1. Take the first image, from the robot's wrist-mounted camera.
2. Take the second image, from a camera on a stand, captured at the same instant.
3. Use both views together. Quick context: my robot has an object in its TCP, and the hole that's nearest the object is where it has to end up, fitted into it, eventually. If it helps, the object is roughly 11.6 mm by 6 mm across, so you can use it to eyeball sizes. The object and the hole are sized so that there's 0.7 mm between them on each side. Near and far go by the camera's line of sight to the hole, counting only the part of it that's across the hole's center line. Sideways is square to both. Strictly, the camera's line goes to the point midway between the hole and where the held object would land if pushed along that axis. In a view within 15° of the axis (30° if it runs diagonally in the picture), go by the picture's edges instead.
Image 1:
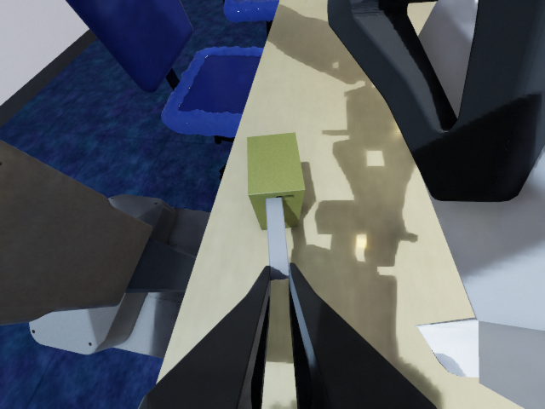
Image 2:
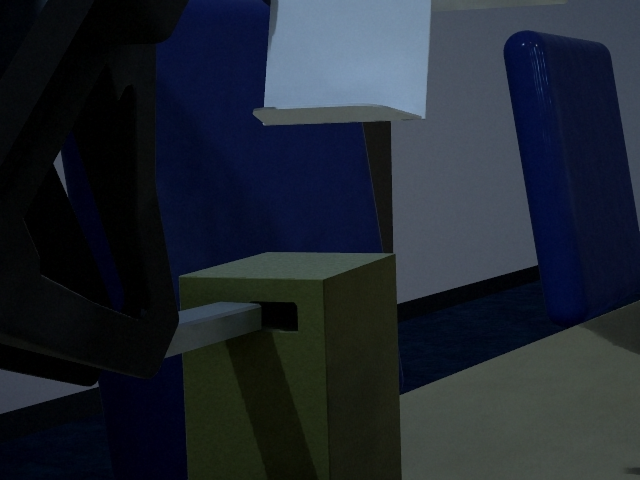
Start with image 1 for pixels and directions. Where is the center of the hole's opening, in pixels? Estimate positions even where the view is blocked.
(285, 197)
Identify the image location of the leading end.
(273, 200)
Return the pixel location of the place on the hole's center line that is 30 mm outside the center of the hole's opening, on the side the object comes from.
(290, 239)
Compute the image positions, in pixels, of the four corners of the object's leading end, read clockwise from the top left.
(265, 198), (281, 197), (281, 201), (266, 202)
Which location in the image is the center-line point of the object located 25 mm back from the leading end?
(276, 233)
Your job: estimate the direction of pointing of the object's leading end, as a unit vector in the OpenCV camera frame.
[-0.07, -0.88, 0.47]
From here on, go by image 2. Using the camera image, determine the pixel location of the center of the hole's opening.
(272, 317)
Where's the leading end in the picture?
(239, 315)
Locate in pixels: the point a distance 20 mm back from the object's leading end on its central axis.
(199, 325)
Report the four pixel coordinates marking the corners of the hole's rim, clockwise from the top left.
(247, 301), (297, 302), (298, 333), (248, 331)
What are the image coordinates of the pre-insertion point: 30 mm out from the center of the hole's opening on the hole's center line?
(214, 340)
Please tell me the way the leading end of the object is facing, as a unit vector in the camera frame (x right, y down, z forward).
[0.38, -0.06, 0.92]
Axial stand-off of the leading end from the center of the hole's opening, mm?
1 mm
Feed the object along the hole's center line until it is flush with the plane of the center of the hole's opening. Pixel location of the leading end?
(241, 314)
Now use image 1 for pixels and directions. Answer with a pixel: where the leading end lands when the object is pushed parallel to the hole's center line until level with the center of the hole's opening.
(273, 198)
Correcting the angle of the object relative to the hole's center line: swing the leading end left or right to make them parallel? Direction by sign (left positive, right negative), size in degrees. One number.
0.1
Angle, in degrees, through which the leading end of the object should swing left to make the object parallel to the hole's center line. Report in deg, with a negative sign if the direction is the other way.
0.1
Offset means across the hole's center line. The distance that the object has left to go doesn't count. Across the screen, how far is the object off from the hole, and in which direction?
8 mm to the left
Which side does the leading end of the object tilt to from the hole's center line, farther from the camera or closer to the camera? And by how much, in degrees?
2.6° farther
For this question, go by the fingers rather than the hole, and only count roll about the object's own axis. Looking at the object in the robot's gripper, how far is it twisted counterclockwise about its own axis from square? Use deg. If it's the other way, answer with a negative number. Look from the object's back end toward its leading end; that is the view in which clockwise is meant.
1.0
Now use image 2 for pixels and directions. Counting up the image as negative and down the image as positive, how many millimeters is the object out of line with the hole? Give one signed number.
-3 mm
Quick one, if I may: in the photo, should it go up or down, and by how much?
Down, 3 mm
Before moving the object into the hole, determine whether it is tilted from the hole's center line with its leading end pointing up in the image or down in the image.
down
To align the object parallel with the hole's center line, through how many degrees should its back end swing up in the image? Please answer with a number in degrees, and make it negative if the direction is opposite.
-2.5
